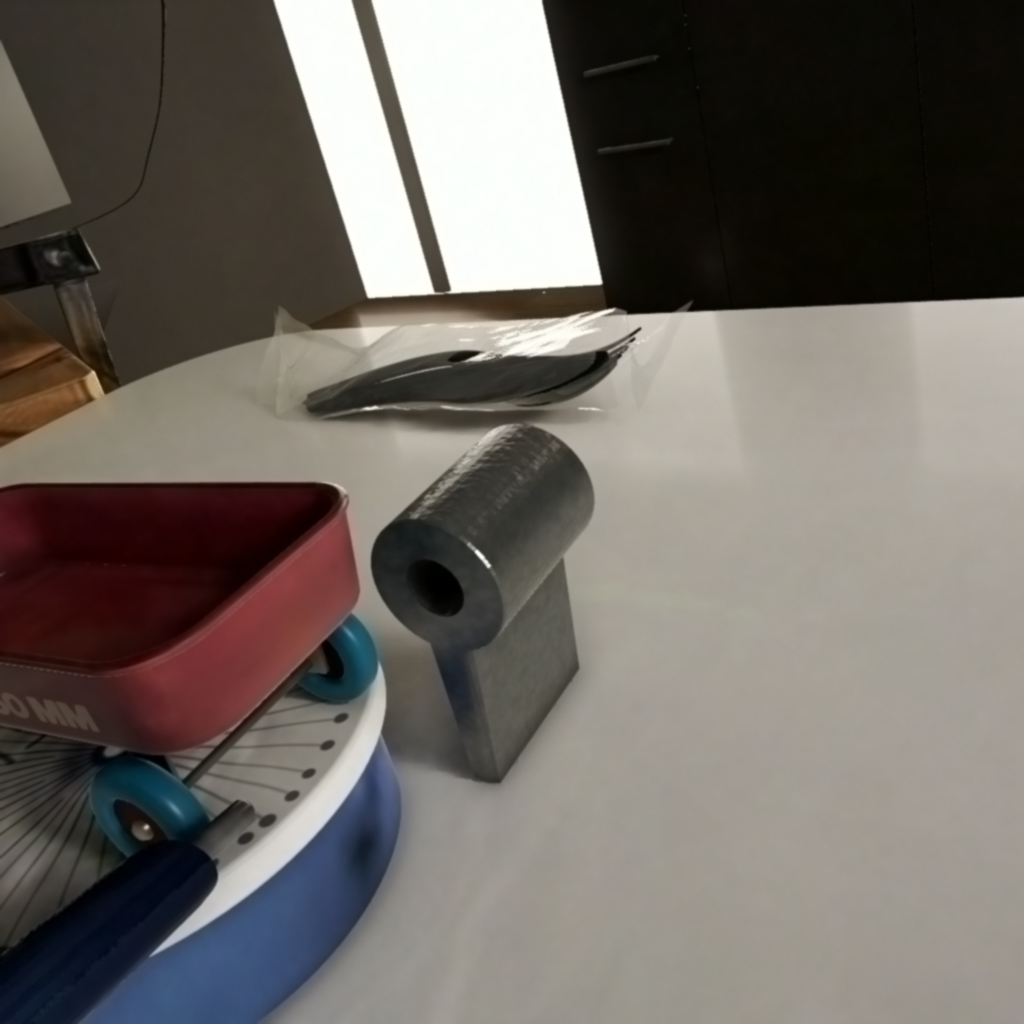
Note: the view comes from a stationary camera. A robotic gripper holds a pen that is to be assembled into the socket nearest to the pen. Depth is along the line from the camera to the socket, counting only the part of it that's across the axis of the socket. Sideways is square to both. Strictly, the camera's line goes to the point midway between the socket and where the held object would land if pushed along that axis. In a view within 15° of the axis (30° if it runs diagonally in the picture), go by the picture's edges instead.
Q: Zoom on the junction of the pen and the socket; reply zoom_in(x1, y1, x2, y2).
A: zoom_in(0, 404, 620, 1024)
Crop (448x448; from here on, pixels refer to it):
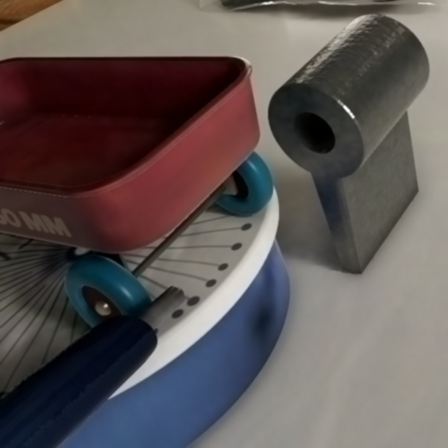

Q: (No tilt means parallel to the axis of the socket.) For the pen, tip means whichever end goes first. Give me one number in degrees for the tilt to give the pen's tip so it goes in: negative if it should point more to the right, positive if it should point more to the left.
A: +5.9°

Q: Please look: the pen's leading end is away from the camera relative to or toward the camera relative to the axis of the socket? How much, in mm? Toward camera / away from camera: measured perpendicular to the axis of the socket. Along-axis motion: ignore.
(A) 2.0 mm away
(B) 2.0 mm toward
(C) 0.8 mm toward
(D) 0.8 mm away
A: B

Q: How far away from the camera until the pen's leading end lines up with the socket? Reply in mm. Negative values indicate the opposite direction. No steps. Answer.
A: 2.0

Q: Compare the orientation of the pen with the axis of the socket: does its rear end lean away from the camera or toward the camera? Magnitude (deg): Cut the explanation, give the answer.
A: 5.4° toward

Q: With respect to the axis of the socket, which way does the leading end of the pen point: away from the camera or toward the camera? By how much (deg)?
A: 5.4° away

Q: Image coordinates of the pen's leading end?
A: (180, 291)

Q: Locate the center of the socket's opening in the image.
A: (314, 133)

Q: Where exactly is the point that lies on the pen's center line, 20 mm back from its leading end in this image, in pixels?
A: (100, 361)

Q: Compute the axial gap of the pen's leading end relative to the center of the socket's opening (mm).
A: 54.3

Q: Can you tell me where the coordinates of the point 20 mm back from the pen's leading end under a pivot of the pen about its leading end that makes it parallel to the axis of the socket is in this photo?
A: (105, 373)

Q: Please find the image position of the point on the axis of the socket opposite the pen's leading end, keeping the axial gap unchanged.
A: (169, 287)

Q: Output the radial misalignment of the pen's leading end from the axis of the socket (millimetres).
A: 2.9
